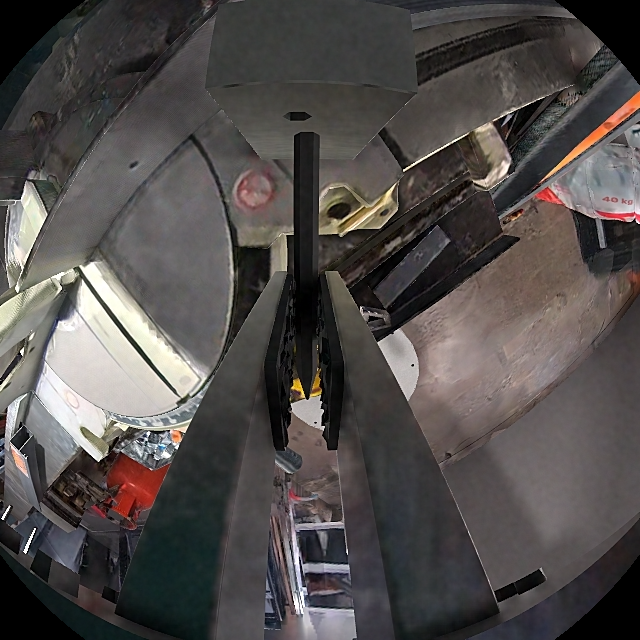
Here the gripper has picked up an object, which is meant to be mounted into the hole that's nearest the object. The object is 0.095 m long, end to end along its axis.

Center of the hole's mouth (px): [297, 116]
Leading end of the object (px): [306, 134]
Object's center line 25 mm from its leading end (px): [306, 211]
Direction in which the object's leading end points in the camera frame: [0.01, -0.92, -0.39]
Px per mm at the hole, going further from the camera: 1.0
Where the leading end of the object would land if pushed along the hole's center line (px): [307, 107]
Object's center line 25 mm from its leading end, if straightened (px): [305, 211]
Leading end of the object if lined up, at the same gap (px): [296, 141]
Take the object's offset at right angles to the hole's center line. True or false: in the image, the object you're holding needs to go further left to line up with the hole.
True
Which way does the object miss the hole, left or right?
right
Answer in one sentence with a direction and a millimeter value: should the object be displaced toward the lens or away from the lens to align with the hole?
It should be displaced 8.9 mm away from the lens.
